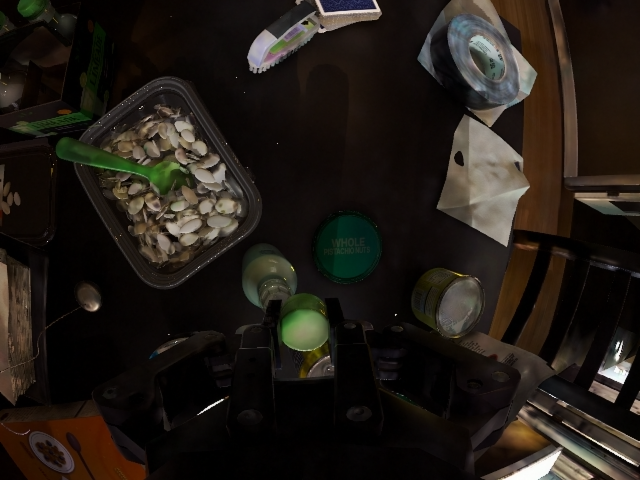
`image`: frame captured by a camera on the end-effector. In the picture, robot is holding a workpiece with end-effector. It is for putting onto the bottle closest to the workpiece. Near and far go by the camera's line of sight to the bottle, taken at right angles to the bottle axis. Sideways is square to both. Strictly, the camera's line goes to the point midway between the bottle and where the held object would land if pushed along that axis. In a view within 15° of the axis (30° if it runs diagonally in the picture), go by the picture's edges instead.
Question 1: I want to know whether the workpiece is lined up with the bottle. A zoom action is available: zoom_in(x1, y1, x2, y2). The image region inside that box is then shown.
zoom_in(240, 270, 340, 370)
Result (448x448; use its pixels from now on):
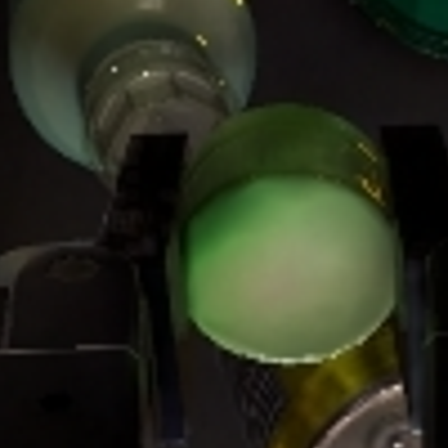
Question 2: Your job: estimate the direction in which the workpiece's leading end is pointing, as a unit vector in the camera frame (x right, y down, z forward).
[-0.07, -0.21, 0.97]
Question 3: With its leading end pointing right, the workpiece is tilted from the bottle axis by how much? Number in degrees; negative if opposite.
12
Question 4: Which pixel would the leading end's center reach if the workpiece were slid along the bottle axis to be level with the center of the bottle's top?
(236, 116)
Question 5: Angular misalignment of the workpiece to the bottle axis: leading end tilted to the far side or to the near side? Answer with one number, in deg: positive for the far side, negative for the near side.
-2
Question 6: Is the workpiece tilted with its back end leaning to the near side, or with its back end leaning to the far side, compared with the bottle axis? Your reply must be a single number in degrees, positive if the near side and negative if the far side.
-2
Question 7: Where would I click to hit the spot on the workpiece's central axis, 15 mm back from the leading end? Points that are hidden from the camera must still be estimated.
(288, 260)
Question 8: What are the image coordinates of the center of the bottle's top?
(175, 164)
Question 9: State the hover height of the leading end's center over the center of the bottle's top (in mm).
36 mm
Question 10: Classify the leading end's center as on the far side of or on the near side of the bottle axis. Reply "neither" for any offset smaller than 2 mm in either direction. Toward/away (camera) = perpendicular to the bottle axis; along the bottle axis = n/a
Near side
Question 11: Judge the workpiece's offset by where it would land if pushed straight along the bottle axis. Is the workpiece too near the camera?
Yes
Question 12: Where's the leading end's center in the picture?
(286, 199)
